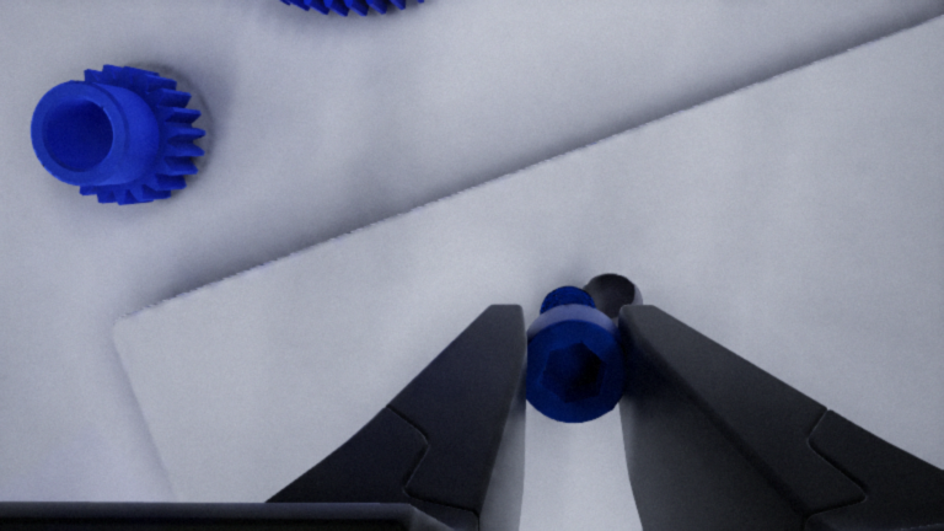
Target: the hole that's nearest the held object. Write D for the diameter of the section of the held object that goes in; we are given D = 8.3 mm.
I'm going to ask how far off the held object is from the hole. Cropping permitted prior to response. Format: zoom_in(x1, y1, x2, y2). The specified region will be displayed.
zoom_in(430, 220, 670, 460)
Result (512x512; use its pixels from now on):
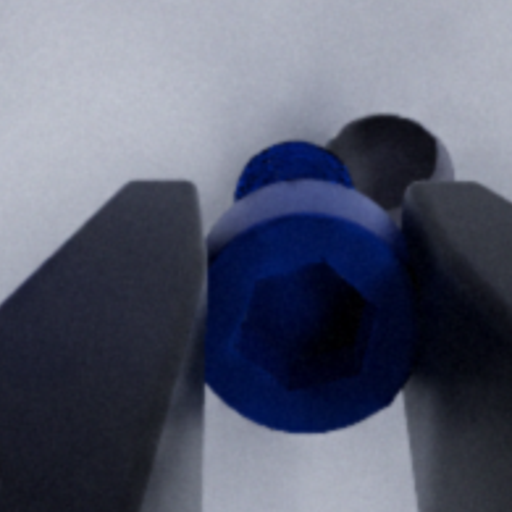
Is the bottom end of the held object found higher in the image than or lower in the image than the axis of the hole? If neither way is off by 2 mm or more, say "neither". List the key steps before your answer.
Leading end at (294,196), hole at (385,181)
Gap along the axis ≈ 1.4 mm
Pushed straight in, it lands at (294,193)
Its miss has a component of 13.7 px down in the image
Scale that way ≈ 14.26 px/mm
Offset = 13.7 / 14.26 = 1.0 mm
Answer: neither
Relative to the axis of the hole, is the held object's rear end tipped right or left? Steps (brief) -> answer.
Leading end at (294,196)
20 mm back along its center line: (304,284)
If it were straight, that would be at (293,256)
The difference has a component of 11.2 px right
At about 17.29 px/mm, that's 11.2 / 17.29 = 0.6 mm
Its rear end leans asin(0.6 / 20) = 2° that way, so its leading end points left
Answer: right
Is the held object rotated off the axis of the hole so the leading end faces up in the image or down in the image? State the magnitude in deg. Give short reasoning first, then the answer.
Leading end at (294,196)
20 mm back along its center line: (304,284)
If it were straight, that would be at (293,256)
The difference has a component of 27.7 px down in the image
At about 16.86 px/mm, that's 27.7 / 16.86 = 1.6 mm
Its rear end leans asin(1.6 / 20) = 5° that way, so its leading end points up in the image
Answer: 5° up
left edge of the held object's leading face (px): (234,196)
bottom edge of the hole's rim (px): (383,247)
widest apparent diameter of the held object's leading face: 121 px
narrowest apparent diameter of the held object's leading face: 114 px
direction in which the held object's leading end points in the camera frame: [0.08, -0.20, 0.98]
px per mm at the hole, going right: 14.7
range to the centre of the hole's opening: 13.1 cm
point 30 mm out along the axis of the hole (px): (410,274)
